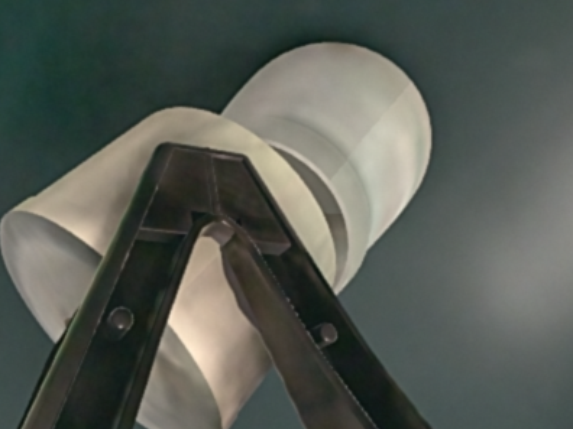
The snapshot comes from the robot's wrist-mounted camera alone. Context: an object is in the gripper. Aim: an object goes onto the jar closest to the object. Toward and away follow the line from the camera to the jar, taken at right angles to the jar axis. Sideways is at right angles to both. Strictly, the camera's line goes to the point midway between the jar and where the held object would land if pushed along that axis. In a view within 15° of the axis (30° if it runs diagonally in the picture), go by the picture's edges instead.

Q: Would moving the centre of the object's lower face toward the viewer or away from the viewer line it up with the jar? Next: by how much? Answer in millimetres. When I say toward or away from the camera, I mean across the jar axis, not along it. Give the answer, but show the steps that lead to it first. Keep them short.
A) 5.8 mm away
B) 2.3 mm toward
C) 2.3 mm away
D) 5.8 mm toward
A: Leading end at [220, 220], jar at [246, 236]
Gap along the axis ≈ 11.3 mm
Pushed straight on, it lands at [240, 200]
Its miss has a component of 22.6 px toward the viewer
Scale that way ≈ 3.92 px/mm
Offset = 22.6 / 3.92 = 5.8 mm
Final answer: A
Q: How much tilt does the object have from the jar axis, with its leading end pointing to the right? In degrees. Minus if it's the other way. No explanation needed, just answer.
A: 2
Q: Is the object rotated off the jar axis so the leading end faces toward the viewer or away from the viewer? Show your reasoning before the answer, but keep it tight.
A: Leading end at [220, 220]
10 mm back along its center line: [189, 250]
If it were straight, that would be at [200, 241]
The difference has a component of 16.8 px away from the viewer
At about 4.29 px/mm, that's 16.8 / 4.29 = 3.9 mm
Its back end leans asin(3.9 / 10) = 23° that way, so its leading end points toward the viewer
Final answer: toward
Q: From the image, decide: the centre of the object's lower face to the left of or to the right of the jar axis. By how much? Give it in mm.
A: 6.2 mm left
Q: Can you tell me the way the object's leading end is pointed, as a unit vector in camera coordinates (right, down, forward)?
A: [0.64, -0.57, 0.51]
